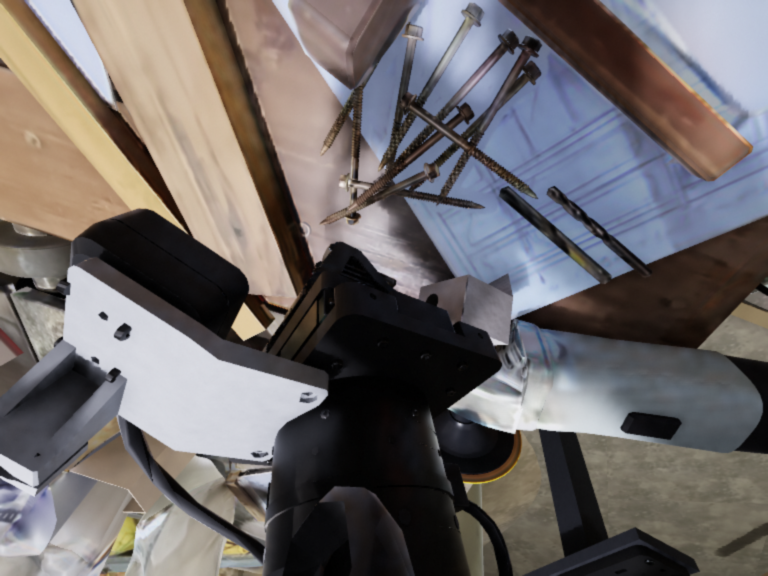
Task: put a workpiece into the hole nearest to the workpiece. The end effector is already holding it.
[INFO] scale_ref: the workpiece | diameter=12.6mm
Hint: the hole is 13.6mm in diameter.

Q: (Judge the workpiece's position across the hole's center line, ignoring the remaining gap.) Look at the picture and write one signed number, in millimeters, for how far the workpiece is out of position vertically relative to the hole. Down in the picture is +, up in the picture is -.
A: -2 mm
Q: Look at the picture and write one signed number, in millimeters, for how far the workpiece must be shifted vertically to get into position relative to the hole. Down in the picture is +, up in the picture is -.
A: +2 mm
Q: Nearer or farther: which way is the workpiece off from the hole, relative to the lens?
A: Farther
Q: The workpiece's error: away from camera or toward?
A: Away from the camera.
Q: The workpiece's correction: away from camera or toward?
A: Toward the camera.
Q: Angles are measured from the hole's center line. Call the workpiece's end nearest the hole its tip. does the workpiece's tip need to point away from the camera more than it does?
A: yes
